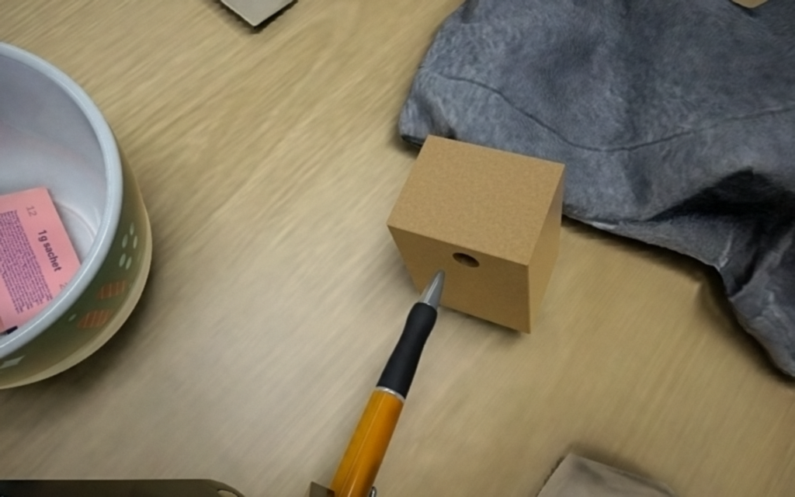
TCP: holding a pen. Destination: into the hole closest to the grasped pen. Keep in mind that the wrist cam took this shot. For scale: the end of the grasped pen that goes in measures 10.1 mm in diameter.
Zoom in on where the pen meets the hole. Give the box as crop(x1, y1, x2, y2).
crop(340, 200, 530, 390)
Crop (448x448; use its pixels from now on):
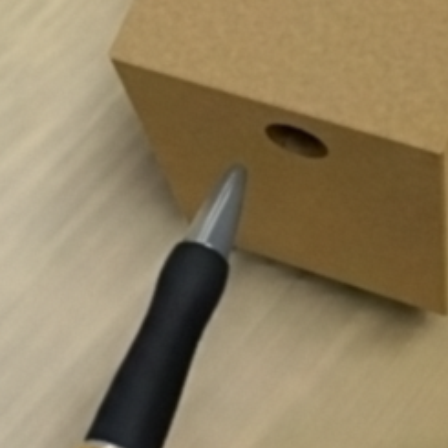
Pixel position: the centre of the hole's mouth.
(296, 141)
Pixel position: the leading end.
(240, 167)
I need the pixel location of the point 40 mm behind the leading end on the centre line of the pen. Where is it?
(148, 385)
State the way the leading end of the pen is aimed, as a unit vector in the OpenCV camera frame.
[0.37, -0.77, 0.52]
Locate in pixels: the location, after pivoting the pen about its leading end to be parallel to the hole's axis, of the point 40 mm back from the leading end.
(142, 398)
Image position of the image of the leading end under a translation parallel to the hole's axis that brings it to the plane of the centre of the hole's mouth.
(259, 121)
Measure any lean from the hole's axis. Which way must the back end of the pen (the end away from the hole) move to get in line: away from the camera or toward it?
Away from the camera
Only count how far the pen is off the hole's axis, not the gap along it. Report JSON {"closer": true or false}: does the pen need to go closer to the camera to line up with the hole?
{"closer": false}
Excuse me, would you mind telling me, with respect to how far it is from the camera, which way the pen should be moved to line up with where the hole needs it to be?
Farther from the camera
